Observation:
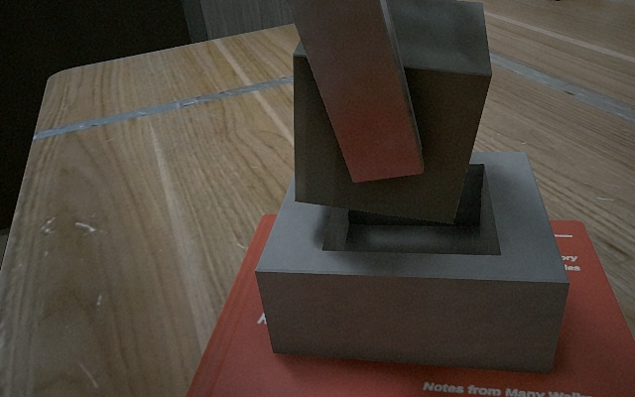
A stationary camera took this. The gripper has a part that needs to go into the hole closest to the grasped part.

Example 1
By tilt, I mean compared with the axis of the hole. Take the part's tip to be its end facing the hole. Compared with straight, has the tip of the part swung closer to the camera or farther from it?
farther

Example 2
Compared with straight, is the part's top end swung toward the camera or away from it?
The top end is swung toward the camera.

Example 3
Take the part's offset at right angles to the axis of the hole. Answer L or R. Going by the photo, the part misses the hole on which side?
L

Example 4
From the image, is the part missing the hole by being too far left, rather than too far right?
Yes

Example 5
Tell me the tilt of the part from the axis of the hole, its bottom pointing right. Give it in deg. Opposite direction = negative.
-8

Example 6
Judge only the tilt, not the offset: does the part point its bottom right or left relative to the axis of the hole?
left

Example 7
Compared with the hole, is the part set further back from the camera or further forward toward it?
Further back

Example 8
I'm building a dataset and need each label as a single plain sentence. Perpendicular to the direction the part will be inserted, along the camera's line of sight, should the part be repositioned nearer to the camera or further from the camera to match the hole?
It should be repositioned nearer to the camera.
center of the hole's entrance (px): (410, 203)
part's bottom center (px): (380, 166)
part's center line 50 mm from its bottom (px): (395, 38)
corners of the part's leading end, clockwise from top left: (323, 120), (452, 135), (453, 225), (294, 202)
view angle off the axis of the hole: 56°
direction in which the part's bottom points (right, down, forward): [-0.02, 0.76, 0.65]
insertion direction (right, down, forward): [0.10, 0.83, 0.54]
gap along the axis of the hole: 1.4 cm
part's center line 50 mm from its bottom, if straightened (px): (374, 32)
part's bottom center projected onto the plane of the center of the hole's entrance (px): (381, 196)
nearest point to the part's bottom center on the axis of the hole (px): (410, 171)
